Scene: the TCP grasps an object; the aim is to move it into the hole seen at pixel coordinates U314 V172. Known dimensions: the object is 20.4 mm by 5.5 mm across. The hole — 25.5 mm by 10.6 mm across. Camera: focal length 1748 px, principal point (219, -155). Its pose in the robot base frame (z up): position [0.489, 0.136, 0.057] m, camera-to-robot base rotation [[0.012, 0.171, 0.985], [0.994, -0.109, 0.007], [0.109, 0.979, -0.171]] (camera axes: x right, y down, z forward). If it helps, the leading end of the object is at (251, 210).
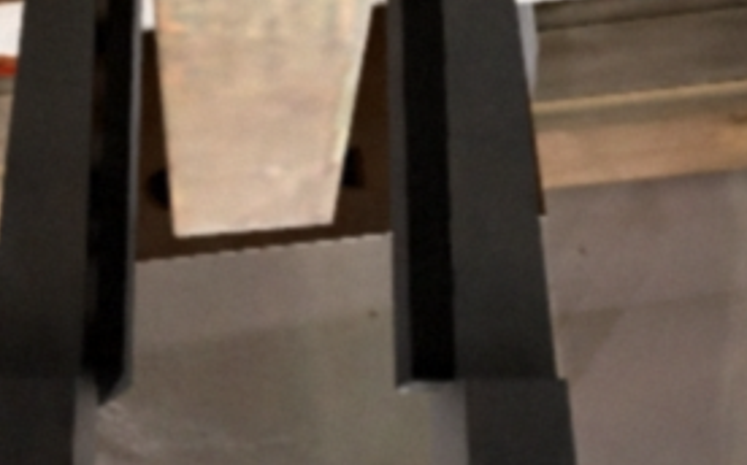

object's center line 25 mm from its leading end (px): (254, 146)
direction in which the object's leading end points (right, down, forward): [0.00, 0.48, 0.88]
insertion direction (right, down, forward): [0.01, 0.17, 0.99]
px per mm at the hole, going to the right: 3.9

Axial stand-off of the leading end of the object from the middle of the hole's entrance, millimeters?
Hard to tell when looking along the axis: roughly 200 to 247 mm. A look from the side would settle it.
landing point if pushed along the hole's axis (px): (245, 179)

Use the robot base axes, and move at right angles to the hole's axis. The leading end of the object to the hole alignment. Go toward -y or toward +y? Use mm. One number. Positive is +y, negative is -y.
17.5

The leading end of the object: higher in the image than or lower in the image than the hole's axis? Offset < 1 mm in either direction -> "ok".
lower

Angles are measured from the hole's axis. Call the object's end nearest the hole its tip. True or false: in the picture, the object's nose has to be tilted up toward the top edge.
True

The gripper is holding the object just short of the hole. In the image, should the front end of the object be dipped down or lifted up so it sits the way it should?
up

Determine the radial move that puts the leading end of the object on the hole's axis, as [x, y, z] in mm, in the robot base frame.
[0.0, 17.5, 0.1]

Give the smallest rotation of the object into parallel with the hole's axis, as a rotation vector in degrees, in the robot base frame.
[0, 19, 3]
